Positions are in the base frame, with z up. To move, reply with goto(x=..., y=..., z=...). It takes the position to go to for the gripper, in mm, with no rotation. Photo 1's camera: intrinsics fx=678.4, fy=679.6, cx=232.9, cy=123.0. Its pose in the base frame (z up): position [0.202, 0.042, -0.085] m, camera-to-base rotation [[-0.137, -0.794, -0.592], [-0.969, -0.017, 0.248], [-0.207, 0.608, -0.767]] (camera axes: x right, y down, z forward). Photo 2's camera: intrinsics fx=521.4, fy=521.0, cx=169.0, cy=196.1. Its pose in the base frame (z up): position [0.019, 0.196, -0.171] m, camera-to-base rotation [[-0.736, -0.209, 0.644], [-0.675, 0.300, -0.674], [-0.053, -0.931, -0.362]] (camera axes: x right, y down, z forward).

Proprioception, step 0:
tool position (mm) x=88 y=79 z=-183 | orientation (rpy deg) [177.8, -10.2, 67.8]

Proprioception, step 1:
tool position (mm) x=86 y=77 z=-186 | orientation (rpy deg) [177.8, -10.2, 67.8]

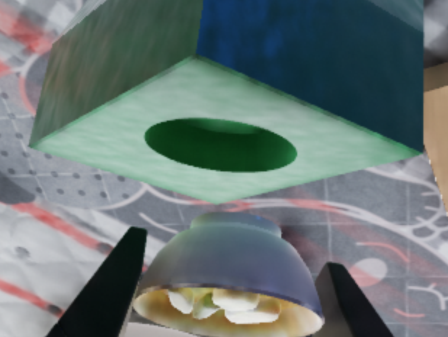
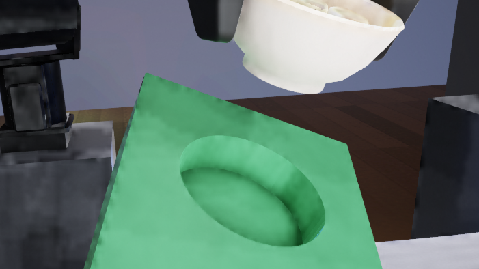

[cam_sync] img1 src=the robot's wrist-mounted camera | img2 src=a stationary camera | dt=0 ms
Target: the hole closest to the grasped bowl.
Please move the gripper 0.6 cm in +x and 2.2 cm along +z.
goto(x=92, y=77, z=-164)

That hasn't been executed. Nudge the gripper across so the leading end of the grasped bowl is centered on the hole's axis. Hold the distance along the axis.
goto(x=76, y=87, z=-192)
